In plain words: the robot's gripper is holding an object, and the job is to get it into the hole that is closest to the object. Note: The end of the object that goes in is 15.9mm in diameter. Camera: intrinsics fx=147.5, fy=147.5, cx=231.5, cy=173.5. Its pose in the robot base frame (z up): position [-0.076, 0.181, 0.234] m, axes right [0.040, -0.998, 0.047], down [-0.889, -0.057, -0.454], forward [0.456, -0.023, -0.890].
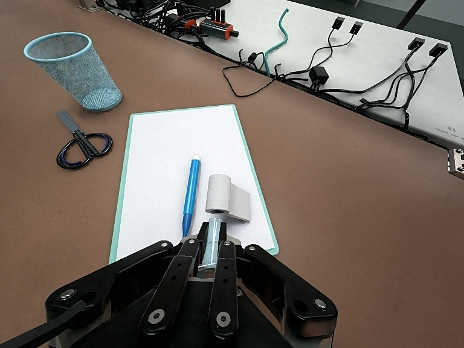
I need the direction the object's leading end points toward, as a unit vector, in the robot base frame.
[1.00, -0.02, -0.09]

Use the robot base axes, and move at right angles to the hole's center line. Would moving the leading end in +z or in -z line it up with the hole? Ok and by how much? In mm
Hard to tell from this view: somewhere between 9.0 mm -z and 12.0 mm +z. I'd look again from closer, or from another side.

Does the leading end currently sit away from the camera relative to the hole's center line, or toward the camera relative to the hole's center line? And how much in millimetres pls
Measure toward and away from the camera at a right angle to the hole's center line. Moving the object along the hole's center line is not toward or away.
Can't tell exactly from this view: probably between 14.0 mm toward and 8.0 mm away. A closer look or another angle would help.

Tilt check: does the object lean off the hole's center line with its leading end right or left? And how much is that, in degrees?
right, 2°

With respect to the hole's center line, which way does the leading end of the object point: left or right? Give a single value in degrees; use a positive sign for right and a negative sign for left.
+2

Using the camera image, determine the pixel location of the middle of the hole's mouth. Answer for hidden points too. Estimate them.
[217, 211]

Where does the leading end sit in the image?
[216, 220]

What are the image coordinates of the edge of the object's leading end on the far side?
[215, 221]

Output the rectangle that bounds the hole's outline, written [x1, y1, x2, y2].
[210, 210, 224, 213]

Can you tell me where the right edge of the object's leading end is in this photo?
[223, 220]

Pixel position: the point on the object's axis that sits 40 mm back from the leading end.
[211, 261]

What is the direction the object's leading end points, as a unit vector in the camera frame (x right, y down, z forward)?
[0.06, -0.84, 0.54]

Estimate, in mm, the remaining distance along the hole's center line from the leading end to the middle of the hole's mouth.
9.9 mm

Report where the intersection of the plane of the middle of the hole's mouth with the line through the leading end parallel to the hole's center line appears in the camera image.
[216, 211]

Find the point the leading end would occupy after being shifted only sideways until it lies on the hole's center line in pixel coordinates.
[216, 220]
